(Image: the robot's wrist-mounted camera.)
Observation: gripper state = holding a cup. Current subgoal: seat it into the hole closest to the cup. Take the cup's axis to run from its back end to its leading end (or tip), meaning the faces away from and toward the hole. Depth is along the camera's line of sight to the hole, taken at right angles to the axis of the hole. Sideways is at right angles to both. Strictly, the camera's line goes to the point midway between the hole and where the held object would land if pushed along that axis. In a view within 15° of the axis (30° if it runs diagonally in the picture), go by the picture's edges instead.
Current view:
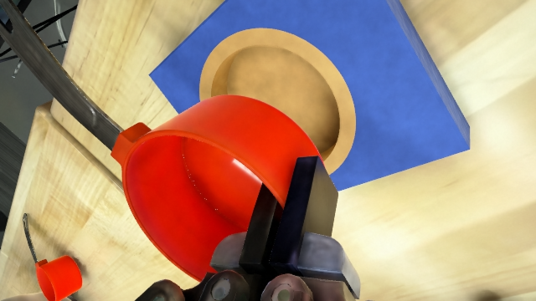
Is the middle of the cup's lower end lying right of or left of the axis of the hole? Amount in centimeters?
Right, 1.03 cm

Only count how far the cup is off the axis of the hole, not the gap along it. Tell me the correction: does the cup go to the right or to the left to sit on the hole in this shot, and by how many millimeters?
To the left, 10.3 millimeters

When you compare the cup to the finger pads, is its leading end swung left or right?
Right

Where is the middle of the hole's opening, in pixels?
(270, 115)

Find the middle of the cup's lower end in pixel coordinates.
(250, 170)

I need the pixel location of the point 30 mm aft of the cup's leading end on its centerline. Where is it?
(211, 215)

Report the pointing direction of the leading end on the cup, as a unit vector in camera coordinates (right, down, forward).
[0.43, -0.49, 0.76]

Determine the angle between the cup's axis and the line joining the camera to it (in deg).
45°

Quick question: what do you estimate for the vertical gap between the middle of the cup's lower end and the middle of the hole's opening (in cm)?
4.12 cm

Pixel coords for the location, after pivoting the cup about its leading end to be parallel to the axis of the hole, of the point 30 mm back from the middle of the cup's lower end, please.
(211, 215)

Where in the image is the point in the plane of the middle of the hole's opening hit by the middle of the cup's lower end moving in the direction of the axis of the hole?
(287, 126)
